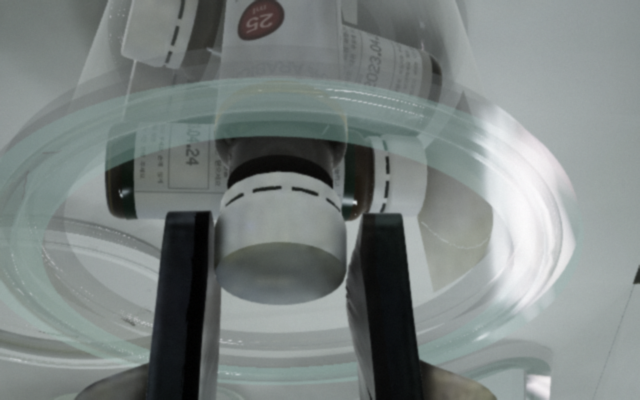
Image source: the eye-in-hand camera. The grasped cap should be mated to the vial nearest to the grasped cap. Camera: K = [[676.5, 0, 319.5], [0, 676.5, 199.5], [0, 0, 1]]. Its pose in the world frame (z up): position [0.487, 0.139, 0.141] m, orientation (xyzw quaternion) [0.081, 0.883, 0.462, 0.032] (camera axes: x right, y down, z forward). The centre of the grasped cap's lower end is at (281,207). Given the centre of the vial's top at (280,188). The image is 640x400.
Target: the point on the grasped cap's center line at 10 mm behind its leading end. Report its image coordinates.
(280,258)
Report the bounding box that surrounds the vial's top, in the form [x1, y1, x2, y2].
[227, 155, 332, 216]
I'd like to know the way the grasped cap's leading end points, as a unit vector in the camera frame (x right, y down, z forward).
[-0.03, -0.82, 0.58]
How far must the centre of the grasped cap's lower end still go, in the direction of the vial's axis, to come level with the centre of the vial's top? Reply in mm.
3.0 mm
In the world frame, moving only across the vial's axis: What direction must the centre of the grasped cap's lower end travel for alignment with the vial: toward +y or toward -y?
-y
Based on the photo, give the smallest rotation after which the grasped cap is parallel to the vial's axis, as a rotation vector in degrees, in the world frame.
[0, 1, 0]
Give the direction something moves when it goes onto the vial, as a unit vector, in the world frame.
[0.00, 0.00, -1.00]
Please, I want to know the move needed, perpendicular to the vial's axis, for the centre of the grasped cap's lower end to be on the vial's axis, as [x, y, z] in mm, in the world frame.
[-0.2, -1.6, 0.0]
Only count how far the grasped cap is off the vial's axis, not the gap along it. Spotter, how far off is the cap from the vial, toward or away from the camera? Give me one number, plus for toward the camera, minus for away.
-1.6 mm
